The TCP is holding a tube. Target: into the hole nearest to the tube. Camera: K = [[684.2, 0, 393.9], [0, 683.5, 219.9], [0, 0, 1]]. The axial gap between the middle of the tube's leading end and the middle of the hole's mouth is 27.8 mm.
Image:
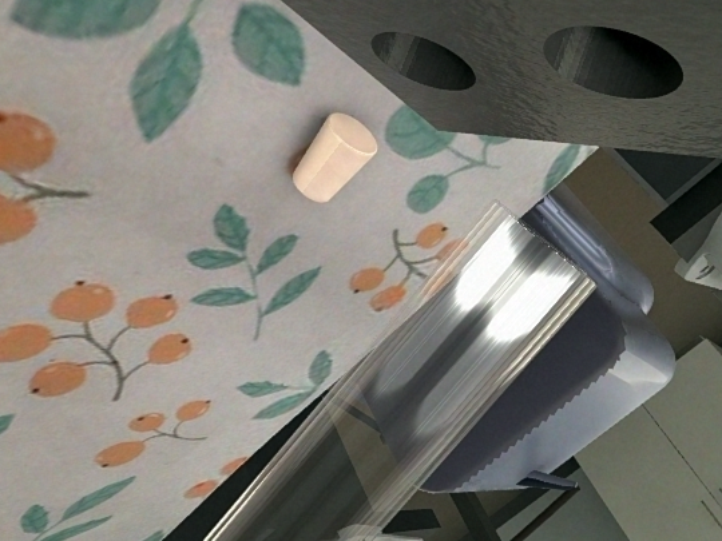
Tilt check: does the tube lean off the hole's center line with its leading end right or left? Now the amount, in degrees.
Right, 21°
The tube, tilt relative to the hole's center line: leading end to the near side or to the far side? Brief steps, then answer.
If it were straight, the tube would be seen about 78° from end-on
It's seen about 89° from end-on
Its tail end leans 89 - 78 = 11° to the far side, so its leading end points to the near side
Answer: Near side
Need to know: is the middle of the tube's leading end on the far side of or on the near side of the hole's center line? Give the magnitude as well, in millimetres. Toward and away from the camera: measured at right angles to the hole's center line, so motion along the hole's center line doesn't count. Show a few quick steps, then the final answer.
Leading end at (545, 240), hole at (610, 65)
Gap along the axis ≈ 27.8 mm
Pushed straight in, it lands at (604, 72)
Its miss has a component of 9.1 px to the far side
Scale that way ≈ 3.08 px/mm
Offset = 9.1 / 3.08 = 3.0 mm
Answer: Far side, 3.0 mm
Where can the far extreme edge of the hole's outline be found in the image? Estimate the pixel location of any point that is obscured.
(600, 93)
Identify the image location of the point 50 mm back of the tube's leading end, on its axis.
(332, 486)
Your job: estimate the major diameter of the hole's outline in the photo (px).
143 px
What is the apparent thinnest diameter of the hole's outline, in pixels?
66 px
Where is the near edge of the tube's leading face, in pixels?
(541, 235)
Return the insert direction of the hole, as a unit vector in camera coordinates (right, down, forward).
[0.36, -0.92, 0.16]
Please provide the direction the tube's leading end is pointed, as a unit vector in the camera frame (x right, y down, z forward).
[0.64, -0.77, -0.10]
